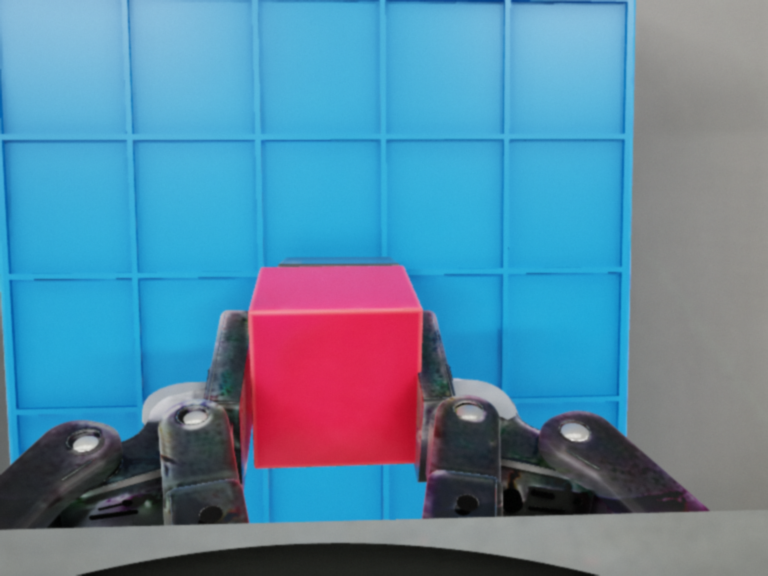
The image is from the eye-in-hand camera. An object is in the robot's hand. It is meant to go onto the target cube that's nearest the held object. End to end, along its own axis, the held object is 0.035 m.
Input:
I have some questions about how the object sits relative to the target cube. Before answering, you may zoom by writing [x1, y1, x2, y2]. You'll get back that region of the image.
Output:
[180, 150, 420, 390]
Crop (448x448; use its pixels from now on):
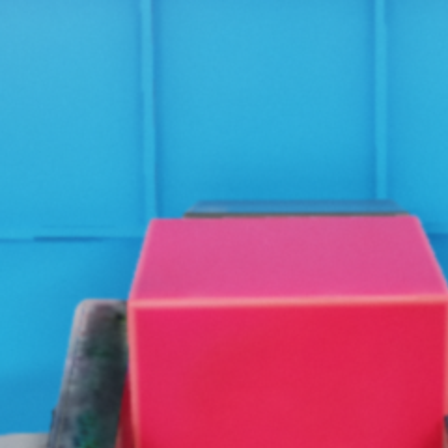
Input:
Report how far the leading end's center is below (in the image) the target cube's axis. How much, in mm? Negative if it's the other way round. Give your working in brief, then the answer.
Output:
Leading end at (285, 343), target cube at (297, 325)
Gap along the axis ≈ 29.6 mm
Pushed straight on, it lands at (286, 313)
Its miss has a component of 12.0 px up in the image
Scale that way ≈ 6.44 px/mm
Offset = 12.0 / 6.44 = 1.9 mm
Answer: -1.9
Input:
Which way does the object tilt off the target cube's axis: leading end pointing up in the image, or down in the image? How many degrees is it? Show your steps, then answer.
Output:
Leading end at (285, 343)
30 mm back along its center line: (291, 432)
If it were straight, that would be at (285, 384)
The difference has a component of 48.6 px down in the image
At about 8.72 px/mm, that's 48.6 / 8.72 = 5.6 mm
Its tail end leans asin(5.6 / 30) = 11° that way, so its leading end points up in the image
Answer: Up, 11°
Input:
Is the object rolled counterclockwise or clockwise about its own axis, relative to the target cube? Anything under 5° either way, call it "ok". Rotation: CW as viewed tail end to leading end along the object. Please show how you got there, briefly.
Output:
Across its leading end, its midline runs from (153, 345) to (416, 340)
Matched to the target cube, that would run from (153, 345) to (416, 340)
So it's rolled about 0°
Answer: ok
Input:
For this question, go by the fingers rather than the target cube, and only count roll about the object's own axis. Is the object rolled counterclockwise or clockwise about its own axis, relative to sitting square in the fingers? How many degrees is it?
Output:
0°
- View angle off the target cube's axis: 8°
